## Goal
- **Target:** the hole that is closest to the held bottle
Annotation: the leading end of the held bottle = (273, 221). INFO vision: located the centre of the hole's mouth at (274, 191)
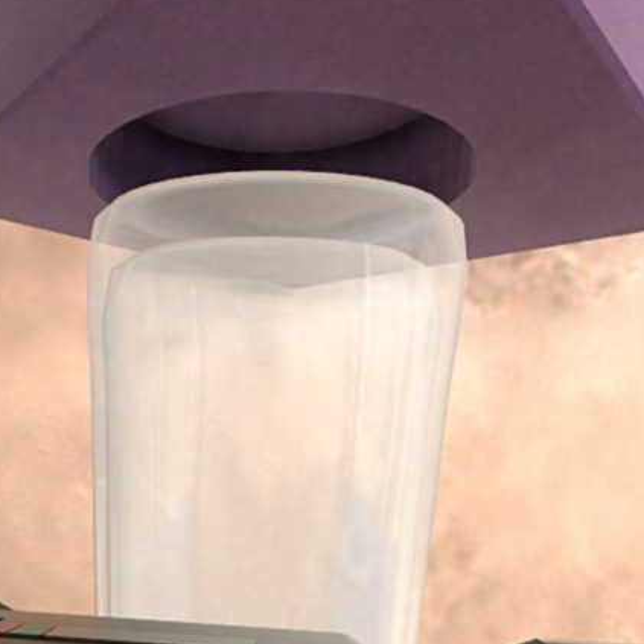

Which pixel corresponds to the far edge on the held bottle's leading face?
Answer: (272, 251)

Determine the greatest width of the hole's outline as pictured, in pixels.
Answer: 390

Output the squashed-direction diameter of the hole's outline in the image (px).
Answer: 152

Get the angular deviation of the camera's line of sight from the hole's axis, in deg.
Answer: 71

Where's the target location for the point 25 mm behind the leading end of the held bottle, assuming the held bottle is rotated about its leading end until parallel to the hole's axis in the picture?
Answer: (267, 351)

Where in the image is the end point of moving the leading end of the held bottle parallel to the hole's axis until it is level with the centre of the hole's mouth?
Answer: (275, 184)

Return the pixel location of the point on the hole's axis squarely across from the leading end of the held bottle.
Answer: (272, 226)

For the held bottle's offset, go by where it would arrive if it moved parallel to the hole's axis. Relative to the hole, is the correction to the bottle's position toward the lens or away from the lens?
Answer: Away from the lens

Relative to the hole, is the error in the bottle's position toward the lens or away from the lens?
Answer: Toward the lens

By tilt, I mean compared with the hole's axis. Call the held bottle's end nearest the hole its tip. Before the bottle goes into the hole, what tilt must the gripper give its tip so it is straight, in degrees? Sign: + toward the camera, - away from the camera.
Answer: -5°

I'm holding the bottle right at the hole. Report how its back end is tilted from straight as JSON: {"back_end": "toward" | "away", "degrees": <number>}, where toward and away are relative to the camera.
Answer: {"back_end": "away", "degrees": 5}

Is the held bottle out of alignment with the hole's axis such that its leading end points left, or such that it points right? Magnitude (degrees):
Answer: 1 degree right

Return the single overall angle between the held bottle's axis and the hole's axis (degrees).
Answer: 5
